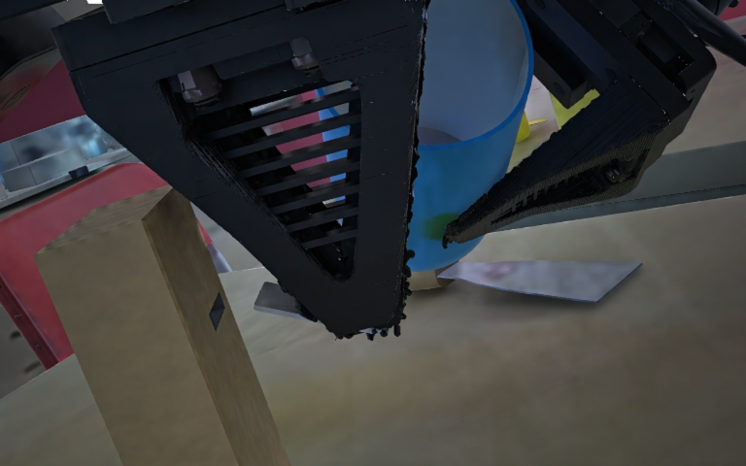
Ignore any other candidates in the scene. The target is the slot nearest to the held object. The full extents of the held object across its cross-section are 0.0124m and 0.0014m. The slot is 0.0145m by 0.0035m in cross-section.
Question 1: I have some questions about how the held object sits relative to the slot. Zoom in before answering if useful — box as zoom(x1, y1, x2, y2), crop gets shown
zoom(170, 230, 310, 370)
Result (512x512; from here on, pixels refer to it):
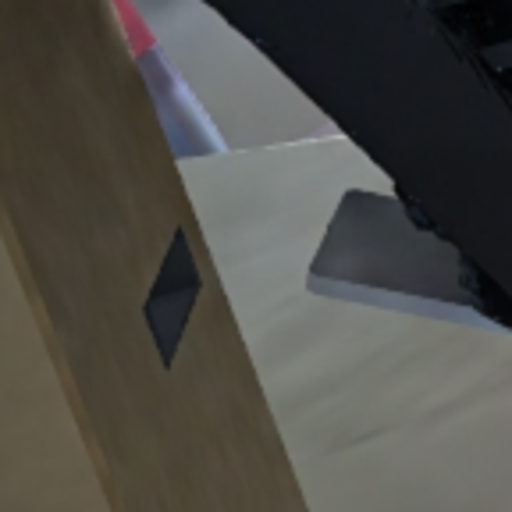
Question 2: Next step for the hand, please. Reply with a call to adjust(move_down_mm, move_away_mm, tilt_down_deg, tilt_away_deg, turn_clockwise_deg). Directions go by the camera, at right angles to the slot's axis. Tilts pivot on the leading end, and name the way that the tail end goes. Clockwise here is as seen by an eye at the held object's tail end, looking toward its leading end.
adjust(0.5, -1.4, -30, -3, 9)
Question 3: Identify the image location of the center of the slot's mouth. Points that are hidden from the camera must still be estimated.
(173, 295)
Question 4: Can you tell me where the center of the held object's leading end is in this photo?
(323, 237)
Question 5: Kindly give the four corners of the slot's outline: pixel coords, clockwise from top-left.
(178, 236), (197, 284), (168, 358), (148, 306)
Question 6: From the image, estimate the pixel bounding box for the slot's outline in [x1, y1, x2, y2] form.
[148, 236, 197, 358]
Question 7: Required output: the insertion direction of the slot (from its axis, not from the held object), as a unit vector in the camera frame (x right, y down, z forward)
[-0.95, 0.31, 0.04]
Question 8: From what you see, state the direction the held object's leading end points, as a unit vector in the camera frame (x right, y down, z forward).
[-0.98, -0.20, 0.00]
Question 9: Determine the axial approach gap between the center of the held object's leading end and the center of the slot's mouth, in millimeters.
9.9 mm
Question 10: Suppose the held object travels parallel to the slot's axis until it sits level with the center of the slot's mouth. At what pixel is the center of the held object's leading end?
(176, 286)
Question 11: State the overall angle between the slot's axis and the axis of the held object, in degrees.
30°
